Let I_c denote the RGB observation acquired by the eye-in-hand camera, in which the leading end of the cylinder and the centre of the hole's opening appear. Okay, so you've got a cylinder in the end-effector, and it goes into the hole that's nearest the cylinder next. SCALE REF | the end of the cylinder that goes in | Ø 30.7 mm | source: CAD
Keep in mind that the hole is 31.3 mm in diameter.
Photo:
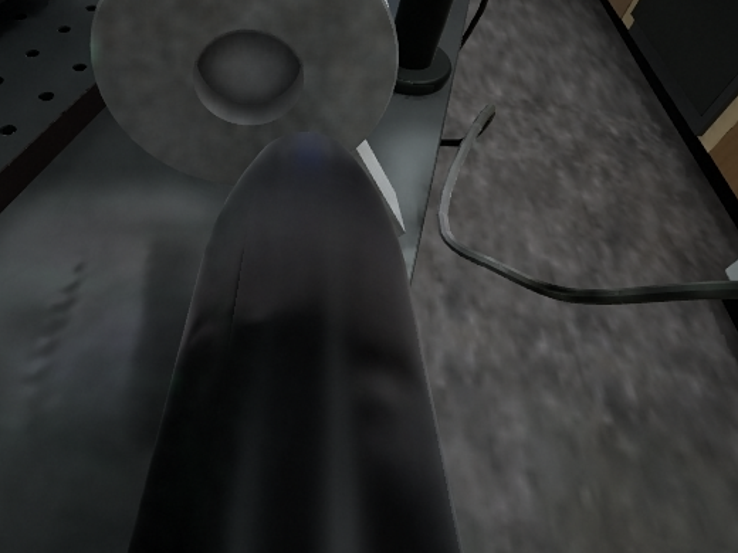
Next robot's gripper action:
Swing the cylinder's back end 5 degrees to the right and 9 degrees away from the viewer, pivoting on its leading end. Shift the cylinder 14 mm to the left and 4 mm toward the viewer. Then slide it straight in.
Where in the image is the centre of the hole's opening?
(248, 81)
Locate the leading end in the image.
(305, 173)
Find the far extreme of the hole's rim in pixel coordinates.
(252, 125)
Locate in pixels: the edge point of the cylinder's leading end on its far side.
(304, 213)
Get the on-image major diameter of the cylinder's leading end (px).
102 px
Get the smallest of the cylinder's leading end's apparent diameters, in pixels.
84 px
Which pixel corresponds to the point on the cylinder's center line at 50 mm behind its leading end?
(300, 339)
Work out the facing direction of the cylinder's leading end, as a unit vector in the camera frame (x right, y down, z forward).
[0.03, -0.62, 0.78]
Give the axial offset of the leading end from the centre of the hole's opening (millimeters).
34 mm
